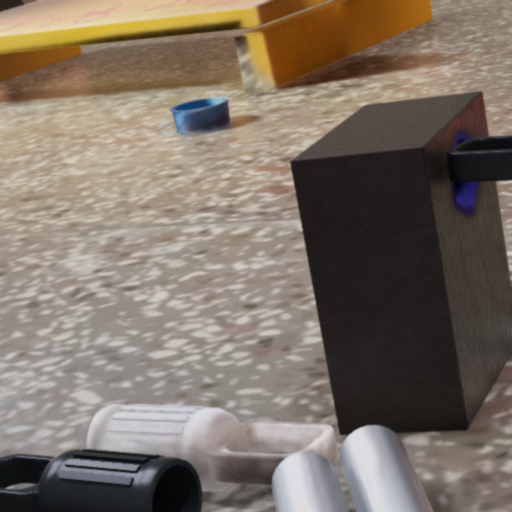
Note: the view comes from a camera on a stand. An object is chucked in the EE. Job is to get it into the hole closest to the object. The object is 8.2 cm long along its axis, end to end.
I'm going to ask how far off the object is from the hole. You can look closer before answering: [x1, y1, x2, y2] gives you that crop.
[332, 60, 512, 240]
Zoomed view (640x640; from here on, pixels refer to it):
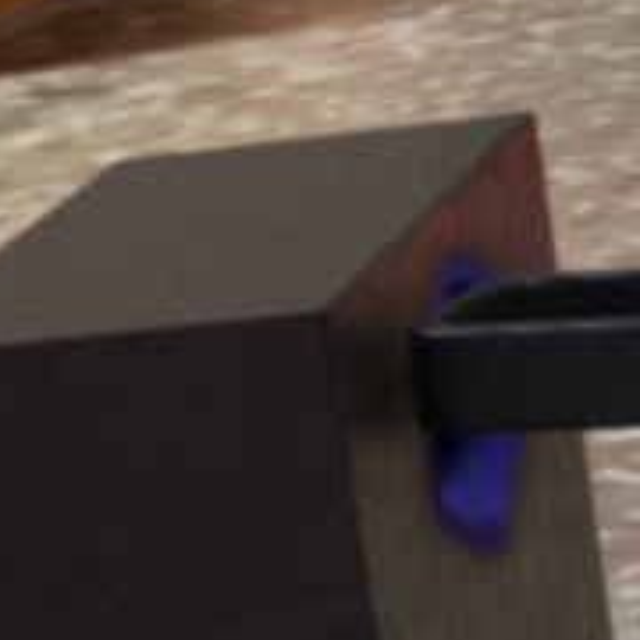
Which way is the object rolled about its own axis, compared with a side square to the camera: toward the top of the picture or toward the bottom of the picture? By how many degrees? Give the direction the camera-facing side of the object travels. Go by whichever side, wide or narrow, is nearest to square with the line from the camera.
Down, 11 deg
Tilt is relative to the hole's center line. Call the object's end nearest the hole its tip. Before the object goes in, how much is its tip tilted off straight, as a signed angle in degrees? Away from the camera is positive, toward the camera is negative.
+10°
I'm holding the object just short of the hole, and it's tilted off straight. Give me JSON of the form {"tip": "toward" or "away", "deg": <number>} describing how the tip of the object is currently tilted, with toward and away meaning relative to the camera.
{"tip": "away", "deg": 10}
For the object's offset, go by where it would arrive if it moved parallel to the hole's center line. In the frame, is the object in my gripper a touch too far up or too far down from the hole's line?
up
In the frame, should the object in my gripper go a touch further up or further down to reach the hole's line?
down
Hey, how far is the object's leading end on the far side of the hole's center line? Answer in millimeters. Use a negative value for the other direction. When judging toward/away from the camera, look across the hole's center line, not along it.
-18
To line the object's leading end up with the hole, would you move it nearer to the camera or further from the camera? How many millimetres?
Further, 18 mm
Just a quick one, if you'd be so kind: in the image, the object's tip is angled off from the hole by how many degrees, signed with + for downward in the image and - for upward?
-3°
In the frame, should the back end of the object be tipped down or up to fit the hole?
up
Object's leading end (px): (444, 354)
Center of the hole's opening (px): (472, 402)
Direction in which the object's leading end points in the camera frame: [-0.85, 0.01, 0.53]
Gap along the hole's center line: 2 mm
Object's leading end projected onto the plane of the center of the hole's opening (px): (419, 357)
